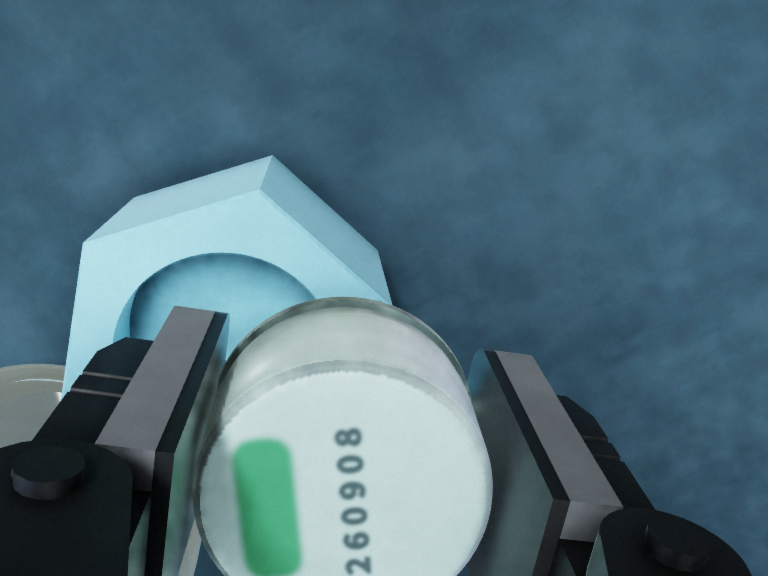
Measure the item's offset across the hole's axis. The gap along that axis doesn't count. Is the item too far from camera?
No
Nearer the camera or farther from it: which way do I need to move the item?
Farther from it.
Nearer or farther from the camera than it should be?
nearer
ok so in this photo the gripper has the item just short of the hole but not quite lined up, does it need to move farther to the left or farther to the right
farther to the left
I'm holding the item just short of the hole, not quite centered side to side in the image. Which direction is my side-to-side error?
Rightward.
